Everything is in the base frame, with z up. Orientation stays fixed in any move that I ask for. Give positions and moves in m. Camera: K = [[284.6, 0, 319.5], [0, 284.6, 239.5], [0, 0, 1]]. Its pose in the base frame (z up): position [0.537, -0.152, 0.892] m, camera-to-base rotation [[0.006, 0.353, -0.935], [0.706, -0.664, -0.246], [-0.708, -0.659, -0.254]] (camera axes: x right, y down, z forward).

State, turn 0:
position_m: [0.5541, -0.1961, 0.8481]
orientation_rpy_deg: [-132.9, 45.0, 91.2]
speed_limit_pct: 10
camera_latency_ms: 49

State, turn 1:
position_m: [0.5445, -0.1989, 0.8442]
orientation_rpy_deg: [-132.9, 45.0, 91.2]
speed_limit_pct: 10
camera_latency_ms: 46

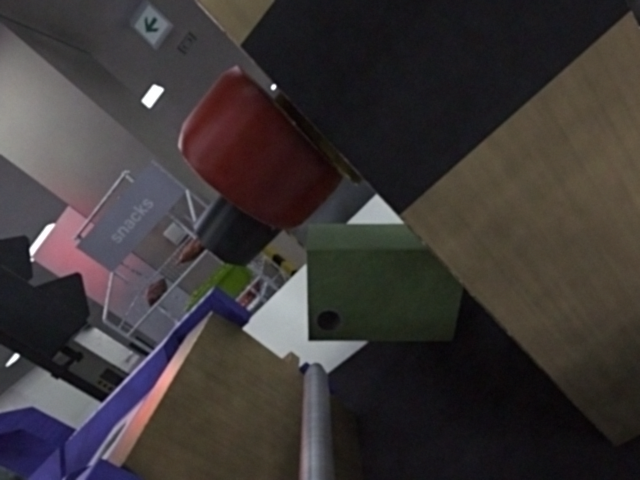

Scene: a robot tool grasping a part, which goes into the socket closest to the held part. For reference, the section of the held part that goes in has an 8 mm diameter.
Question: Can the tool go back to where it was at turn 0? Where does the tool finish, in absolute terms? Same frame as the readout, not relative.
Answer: [0.5541, -0.1961, 0.8481]
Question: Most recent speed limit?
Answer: 10%
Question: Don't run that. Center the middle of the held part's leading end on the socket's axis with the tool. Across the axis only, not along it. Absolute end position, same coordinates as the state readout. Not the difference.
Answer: [0.5445, -0.1917, 0.8442]
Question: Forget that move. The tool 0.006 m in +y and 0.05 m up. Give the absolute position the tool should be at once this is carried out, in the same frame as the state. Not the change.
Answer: [0.5445, -0.1929, 0.8942]
